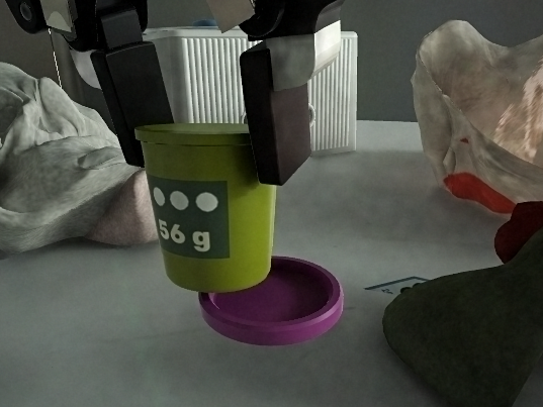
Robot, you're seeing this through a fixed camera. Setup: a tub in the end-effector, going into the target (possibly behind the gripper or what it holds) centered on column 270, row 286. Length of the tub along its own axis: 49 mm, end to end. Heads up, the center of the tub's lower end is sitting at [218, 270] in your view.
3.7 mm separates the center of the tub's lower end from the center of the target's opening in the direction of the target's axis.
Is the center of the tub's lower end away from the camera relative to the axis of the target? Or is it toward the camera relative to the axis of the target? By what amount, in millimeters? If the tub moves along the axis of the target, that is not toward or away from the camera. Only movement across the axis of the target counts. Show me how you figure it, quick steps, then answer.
Leading end at [218, 270], target at [270, 286]
Gap along the axis ≈ 3.7 mm
Pushed straight in, it lands at [219, 279]
Its miss has a component of 8.8 px away from the camera
Scale that way ≈ 1.38 px/mm
Offset = 8.8 / 1.38 = 6.4 mm
So: 6.4 mm away

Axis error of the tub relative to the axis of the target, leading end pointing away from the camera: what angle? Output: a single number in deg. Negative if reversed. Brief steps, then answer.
Leading end at [218, 270]
30 mm back along its center line: [216, 187]
If it were straight, that would be at [213, 189]
The difference has a component of 2.0 px away from the camera
At about 0.87 px/mm, that's 2.0 / 0.87 = 2.3 mm
Its back end leans asin(2.3 / 30) = 4° that way, so its leading end points toward the camera
So: -4
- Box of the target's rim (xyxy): [210, 259, 331, 320]
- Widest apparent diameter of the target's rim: 121 px
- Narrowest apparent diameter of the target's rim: 61 px
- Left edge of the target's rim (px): [208, 288]
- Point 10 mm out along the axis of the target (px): [270, 260]
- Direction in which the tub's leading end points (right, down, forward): [-0.01, 0.94, 0.33]
